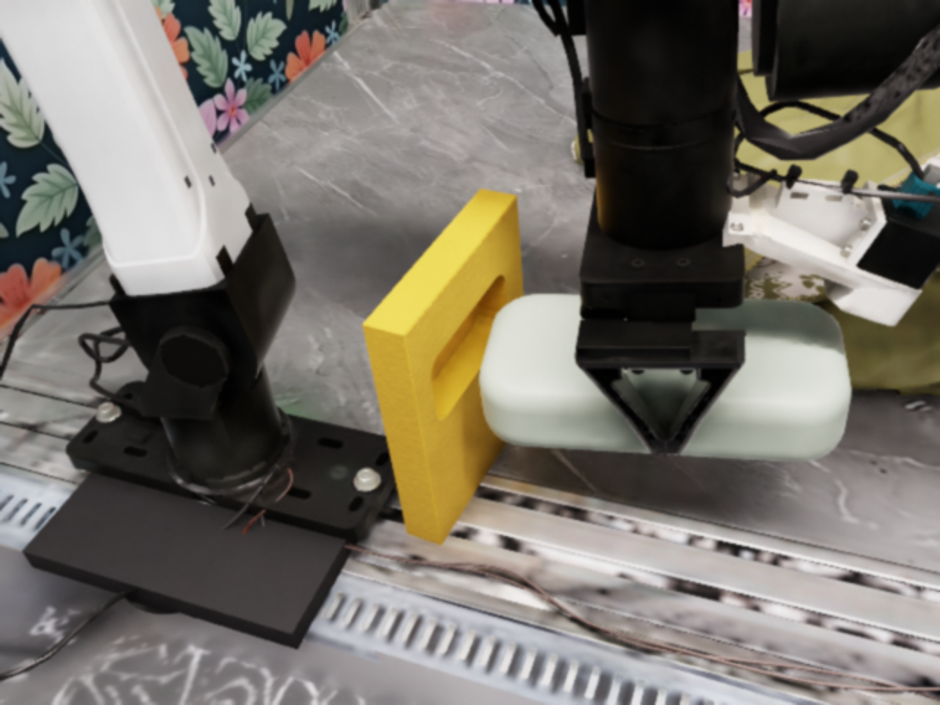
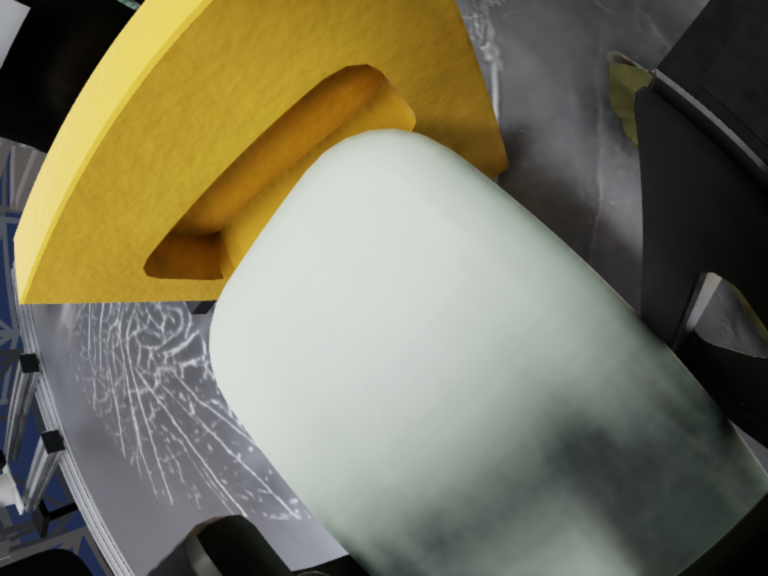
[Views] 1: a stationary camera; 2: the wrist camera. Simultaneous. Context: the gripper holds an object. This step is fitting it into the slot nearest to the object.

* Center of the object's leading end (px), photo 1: [488, 365]
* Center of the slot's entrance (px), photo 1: [472, 345]
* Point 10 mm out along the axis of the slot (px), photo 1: [489, 350]
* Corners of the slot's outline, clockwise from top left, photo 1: [504, 267], [509, 327], [438, 428], [428, 366]
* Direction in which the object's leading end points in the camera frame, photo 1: [-0.97, -0.04, 0.22]
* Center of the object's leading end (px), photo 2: [296, 236]
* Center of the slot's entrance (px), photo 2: [273, 195]
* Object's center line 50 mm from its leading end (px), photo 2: [422, 371]
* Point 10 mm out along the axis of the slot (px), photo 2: [287, 225]
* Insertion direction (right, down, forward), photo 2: [-0.48, -0.85, 0.21]
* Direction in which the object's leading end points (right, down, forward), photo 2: [-0.66, -0.68, 0.31]
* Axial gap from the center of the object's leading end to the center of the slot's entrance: 10 mm
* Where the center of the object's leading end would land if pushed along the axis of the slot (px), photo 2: [283, 208]
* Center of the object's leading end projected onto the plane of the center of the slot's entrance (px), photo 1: [471, 360]
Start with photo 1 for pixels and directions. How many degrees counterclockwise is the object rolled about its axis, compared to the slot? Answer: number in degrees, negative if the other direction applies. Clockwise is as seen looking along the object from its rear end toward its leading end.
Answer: -1
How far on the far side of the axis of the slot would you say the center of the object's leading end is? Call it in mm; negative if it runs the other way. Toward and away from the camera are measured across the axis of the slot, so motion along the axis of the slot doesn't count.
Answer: +4
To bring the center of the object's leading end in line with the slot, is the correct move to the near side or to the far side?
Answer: Near side
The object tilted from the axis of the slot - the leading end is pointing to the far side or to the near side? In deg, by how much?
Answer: Near side, 10 degrees
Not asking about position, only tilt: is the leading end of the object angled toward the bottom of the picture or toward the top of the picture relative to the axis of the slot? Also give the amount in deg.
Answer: Down, 12 degrees
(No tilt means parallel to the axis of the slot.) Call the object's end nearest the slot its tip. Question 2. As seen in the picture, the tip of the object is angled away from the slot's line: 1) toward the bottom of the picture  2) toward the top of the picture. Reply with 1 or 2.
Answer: 1
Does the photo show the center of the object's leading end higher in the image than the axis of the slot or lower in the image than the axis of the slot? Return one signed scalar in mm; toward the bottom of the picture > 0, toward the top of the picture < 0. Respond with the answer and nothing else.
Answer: +8
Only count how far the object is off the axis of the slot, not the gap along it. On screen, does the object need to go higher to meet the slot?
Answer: Yes
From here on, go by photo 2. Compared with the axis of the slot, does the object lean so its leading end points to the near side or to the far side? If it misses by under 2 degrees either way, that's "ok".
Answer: Far side
